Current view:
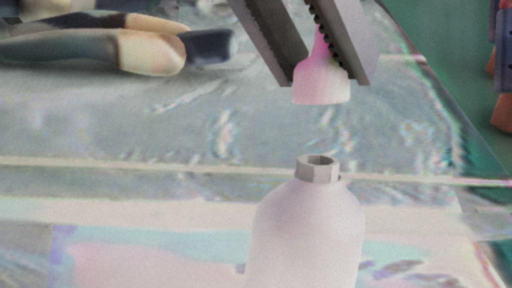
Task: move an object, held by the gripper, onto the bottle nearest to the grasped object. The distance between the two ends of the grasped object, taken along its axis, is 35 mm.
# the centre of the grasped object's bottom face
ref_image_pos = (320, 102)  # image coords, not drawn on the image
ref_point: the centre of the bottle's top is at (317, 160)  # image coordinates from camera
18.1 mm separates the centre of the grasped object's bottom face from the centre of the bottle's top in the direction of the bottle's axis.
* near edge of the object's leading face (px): (319, 108)
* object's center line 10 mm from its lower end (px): (321, 68)
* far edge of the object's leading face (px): (320, 97)
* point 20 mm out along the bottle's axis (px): (323, 94)
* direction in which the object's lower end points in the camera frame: [-0.03, 0.97, 0.22]
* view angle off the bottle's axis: 72 deg
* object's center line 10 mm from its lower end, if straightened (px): (322, 69)
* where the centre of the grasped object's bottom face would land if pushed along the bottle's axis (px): (314, 162)
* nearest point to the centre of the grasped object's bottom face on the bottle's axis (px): (323, 101)
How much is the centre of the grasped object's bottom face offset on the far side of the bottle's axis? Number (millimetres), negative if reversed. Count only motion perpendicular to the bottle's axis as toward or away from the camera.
-2.1
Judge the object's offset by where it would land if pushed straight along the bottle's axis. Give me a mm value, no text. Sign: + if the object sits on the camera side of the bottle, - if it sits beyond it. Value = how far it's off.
2.1
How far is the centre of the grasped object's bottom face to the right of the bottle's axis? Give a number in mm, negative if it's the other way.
-0.8
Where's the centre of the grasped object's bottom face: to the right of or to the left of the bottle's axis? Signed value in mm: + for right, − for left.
-0.8
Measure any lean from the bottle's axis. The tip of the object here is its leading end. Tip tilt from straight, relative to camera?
5° toward the camera.
